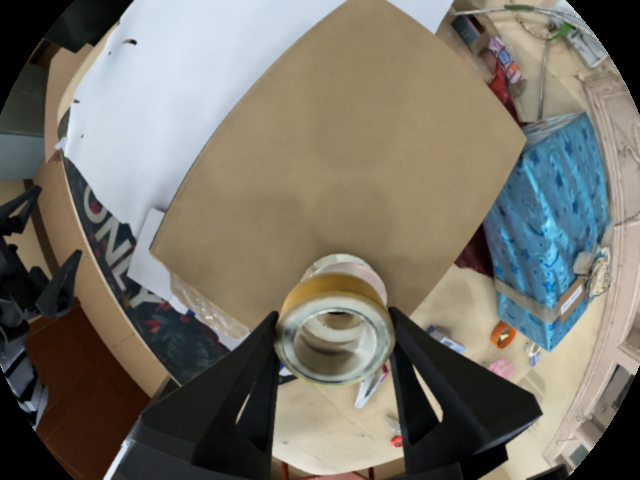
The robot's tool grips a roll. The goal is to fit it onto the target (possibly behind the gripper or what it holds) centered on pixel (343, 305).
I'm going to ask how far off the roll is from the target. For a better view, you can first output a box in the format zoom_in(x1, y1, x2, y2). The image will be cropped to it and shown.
zoom_in(230, 180, 430, 380)
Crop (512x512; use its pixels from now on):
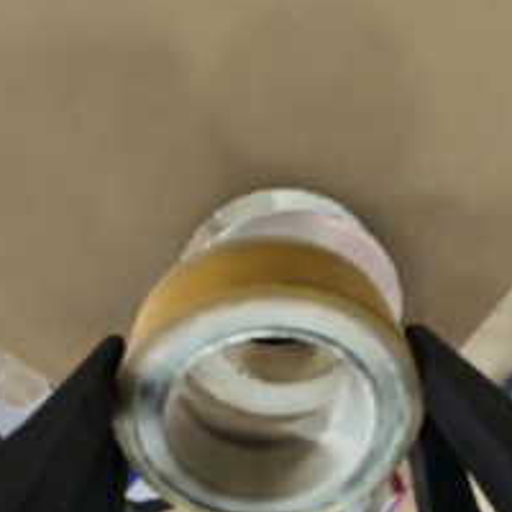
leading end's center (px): [264, 357]
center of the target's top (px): [290, 321]
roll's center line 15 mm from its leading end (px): [267, 401]
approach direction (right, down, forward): [-0.04, -0.20, 0.98]
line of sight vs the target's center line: 28°
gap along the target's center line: 20.9 mm
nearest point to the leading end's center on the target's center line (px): [304, 368]
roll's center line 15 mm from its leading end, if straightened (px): [273, 400]
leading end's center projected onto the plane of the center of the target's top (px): [256, 311]
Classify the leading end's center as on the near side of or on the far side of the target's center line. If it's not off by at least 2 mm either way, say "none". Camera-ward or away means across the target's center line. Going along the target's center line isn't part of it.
near side
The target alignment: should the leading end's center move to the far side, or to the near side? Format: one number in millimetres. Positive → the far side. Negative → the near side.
4.7
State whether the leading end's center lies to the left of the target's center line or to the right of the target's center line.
left
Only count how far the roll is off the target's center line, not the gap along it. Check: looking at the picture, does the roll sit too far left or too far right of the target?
Too far left
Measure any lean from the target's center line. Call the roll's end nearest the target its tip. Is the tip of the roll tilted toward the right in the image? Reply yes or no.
yes
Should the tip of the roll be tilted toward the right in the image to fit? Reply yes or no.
no
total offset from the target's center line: 8.4 mm
